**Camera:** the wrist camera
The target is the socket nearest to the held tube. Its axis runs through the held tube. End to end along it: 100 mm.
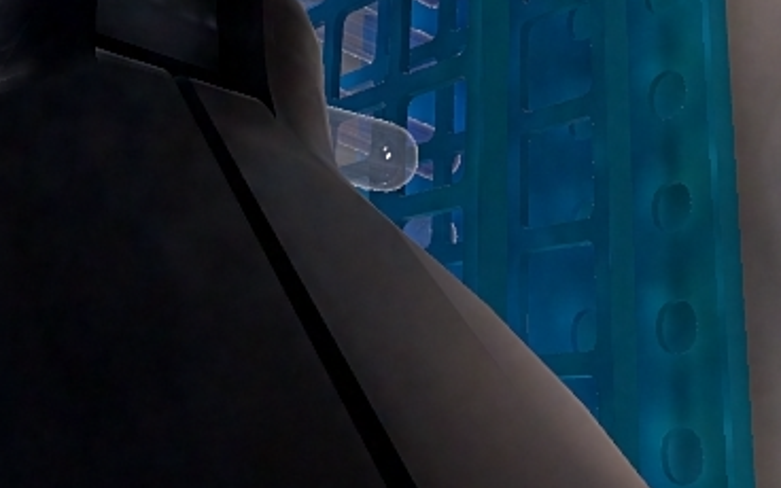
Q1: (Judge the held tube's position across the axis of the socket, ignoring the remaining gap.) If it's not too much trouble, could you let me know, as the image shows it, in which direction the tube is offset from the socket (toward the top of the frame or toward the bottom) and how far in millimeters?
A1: Toward the bottom of the frame, 5.3 mm
